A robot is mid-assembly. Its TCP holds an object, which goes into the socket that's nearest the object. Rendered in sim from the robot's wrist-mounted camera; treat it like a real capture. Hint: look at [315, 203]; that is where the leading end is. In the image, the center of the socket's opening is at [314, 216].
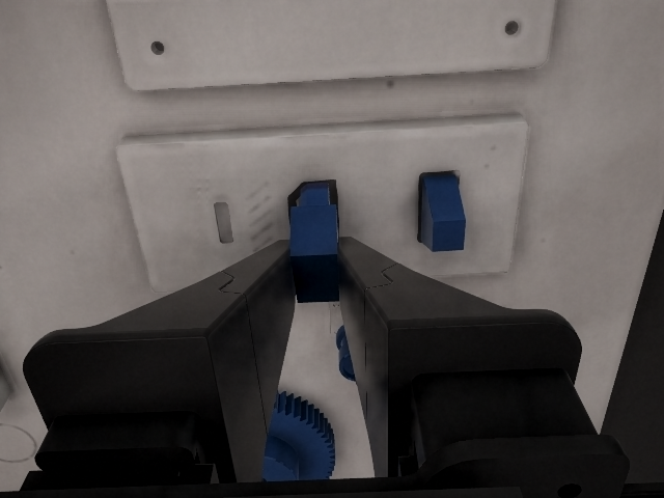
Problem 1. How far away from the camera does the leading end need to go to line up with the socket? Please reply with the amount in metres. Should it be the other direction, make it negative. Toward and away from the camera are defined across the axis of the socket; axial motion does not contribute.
0.0067
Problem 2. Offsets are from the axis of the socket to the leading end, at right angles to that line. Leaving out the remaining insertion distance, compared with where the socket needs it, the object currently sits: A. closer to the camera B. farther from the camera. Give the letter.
A
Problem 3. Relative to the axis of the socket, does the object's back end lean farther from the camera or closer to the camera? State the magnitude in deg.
farther, 20.0°
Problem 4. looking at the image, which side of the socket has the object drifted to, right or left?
right
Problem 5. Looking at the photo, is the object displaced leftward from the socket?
No
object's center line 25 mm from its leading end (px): [316, 273]
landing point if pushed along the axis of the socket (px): [315, 196]
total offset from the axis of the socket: 0.0068 m
